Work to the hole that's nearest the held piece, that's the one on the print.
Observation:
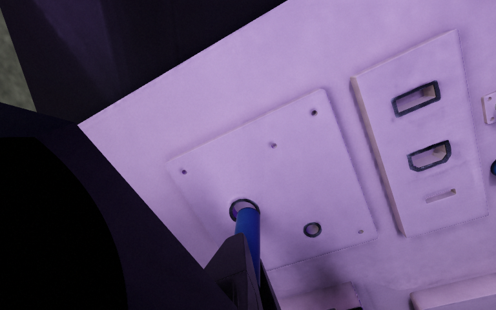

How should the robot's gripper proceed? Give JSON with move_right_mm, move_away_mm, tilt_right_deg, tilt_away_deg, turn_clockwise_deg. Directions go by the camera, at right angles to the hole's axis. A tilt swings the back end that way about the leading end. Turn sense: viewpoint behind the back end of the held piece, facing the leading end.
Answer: {"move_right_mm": -3.3, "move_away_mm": 0.1, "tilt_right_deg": -2, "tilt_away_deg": -6, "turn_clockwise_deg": 0}
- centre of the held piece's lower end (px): (248, 215)
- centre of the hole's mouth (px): (244, 212)
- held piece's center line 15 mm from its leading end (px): (247, 232)
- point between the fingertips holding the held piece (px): (240, 246)
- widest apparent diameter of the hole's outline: 24 px
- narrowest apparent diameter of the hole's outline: 21 px
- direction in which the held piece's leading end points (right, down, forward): [0.05, -0.44, 0.90]
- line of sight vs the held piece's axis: 43°
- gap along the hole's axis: 3.5 mm
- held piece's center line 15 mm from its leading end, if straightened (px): (246, 230)
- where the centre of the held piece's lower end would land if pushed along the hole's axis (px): (248, 212)
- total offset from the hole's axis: 3.3 mm
